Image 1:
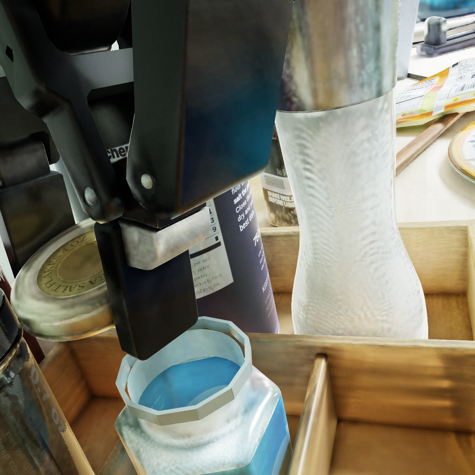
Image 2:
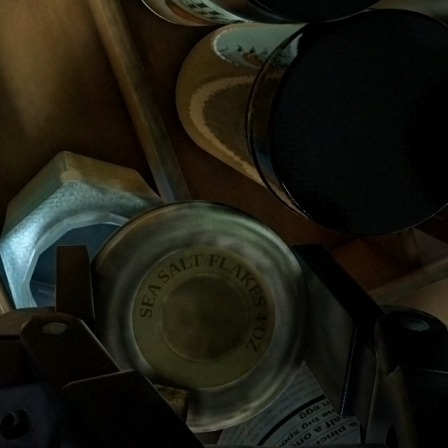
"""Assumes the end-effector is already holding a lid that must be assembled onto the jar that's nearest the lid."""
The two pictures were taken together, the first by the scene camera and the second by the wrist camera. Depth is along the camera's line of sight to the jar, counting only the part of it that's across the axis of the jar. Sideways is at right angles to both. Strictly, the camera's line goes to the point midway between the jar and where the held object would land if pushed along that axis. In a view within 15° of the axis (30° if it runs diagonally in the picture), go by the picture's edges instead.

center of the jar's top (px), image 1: (183, 359)
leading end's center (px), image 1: (101, 275)
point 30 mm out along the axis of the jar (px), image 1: (156, 279)
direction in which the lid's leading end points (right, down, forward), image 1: [0.28, 0.78, 0.56]
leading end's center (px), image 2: (192, 313)
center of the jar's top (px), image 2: (102, 295)
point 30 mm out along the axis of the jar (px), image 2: (117, 341)
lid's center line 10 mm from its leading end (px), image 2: (202, 324)
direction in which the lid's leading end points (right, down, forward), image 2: [-0.04, -0.08, 1.00]
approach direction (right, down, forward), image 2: [-0.07, -0.23, 0.97]
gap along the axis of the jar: 31.9 mm
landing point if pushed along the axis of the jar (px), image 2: (164, 269)
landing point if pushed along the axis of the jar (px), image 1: (134, 357)
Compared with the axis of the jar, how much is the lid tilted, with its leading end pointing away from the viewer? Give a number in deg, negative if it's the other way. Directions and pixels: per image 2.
9
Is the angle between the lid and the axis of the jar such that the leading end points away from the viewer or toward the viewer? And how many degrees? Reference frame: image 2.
9° away
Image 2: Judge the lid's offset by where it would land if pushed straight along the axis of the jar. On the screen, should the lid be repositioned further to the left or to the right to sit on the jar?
It should be repositioned further to the left.
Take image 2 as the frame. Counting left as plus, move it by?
17.6 mm
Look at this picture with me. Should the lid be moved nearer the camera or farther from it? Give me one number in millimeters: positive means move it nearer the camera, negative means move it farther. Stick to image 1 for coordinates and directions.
+10.7 mm
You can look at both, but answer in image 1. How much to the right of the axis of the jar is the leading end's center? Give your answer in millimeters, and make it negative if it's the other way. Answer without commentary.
-14.0
